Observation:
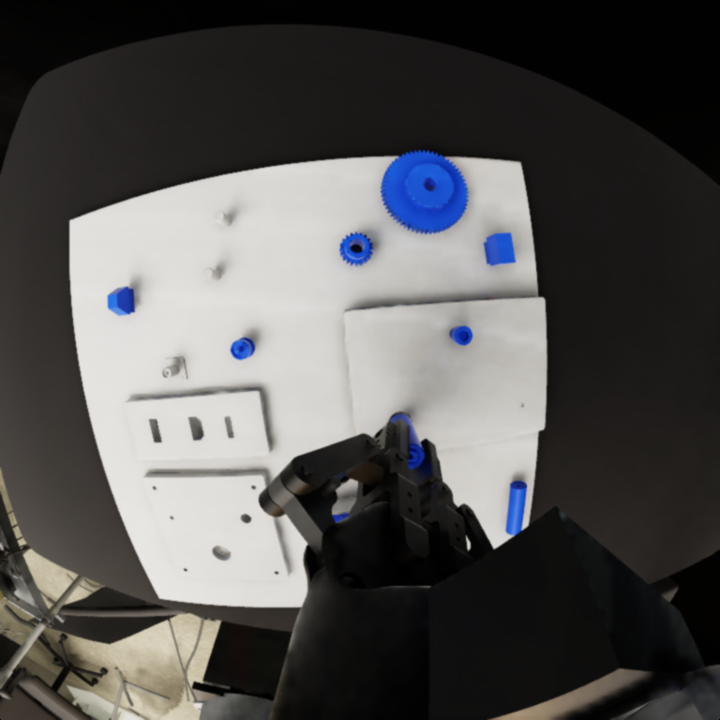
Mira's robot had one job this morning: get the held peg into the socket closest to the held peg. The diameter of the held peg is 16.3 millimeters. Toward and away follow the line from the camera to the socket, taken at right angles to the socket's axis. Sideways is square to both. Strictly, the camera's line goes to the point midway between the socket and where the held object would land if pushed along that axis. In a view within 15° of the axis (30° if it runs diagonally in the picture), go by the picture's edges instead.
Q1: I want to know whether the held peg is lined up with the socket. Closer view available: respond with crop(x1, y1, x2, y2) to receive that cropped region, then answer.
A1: crop(360, 380, 460, 480)
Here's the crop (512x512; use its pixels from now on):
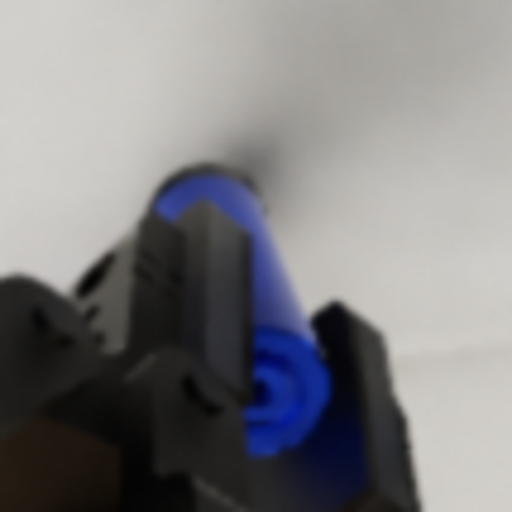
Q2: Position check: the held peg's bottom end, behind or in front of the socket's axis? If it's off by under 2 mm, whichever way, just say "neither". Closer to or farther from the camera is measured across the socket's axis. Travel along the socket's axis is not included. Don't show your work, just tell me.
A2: neither
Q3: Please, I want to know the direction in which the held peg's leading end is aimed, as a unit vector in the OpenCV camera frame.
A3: [-0.01, -0.20, 0.98]
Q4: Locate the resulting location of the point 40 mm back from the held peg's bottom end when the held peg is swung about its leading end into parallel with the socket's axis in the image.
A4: (265, 342)
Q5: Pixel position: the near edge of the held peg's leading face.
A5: (179, 181)
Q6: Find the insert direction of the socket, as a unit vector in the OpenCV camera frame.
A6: [-0.06, -0.15, 0.99]
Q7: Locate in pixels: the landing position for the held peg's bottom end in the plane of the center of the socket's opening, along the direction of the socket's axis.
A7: (203, 225)
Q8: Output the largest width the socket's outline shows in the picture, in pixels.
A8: 122 px
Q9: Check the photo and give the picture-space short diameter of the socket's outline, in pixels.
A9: 111 px
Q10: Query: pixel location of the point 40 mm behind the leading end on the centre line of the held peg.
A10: (248, 360)
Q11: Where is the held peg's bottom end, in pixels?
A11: (206, 230)
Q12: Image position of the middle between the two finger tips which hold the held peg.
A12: (236, 345)
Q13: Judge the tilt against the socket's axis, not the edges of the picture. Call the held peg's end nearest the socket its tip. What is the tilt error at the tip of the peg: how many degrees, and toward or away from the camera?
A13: 2° toward the camera
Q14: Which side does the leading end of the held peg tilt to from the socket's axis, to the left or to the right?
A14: Right
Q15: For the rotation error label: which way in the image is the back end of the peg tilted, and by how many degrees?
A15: Left, 4°
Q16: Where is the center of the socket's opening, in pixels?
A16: (205, 222)
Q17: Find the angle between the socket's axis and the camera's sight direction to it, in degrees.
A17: 21°
